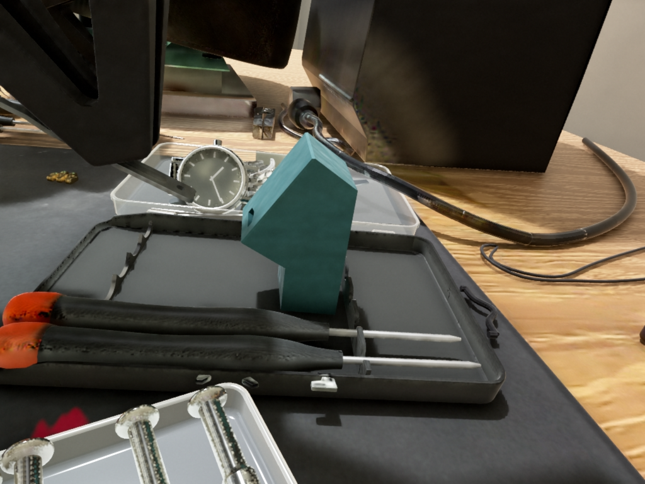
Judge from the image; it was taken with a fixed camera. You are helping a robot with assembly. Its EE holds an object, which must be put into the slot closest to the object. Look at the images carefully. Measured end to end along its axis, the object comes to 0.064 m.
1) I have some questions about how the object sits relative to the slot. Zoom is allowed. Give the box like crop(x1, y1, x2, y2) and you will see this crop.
crop(110, 90, 300, 280)
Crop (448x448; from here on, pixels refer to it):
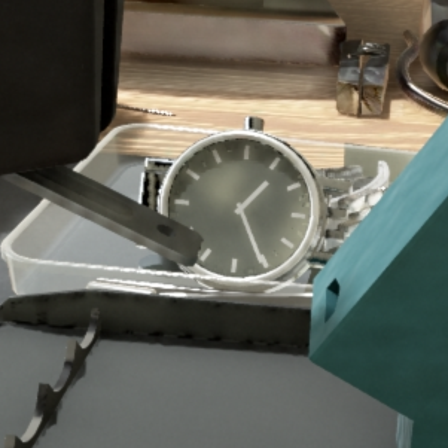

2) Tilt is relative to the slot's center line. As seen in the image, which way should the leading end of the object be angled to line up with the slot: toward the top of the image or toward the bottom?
bottom

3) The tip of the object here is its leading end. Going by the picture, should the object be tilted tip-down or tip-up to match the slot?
tip-down

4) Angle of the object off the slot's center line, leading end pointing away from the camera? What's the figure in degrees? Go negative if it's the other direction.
-3

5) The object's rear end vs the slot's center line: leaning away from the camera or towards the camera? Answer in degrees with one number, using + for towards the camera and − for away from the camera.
-3

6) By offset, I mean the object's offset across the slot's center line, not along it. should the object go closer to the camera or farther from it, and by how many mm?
closer to the camera, 4 mm

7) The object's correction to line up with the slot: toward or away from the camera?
Toward

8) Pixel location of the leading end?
[199, 252]

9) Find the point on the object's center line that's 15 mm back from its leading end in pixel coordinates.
[69, 188]

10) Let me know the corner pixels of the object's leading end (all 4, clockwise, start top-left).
[205, 234], [197, 262], [192, 270], [200, 242]

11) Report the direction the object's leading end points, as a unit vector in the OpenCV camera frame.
[0.82, 0.42, 0.39]

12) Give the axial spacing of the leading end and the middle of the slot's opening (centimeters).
1.5 cm

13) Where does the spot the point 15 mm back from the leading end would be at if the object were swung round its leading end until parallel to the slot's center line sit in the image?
[75, 177]

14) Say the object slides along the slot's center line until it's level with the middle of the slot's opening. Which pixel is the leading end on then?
[308, 317]
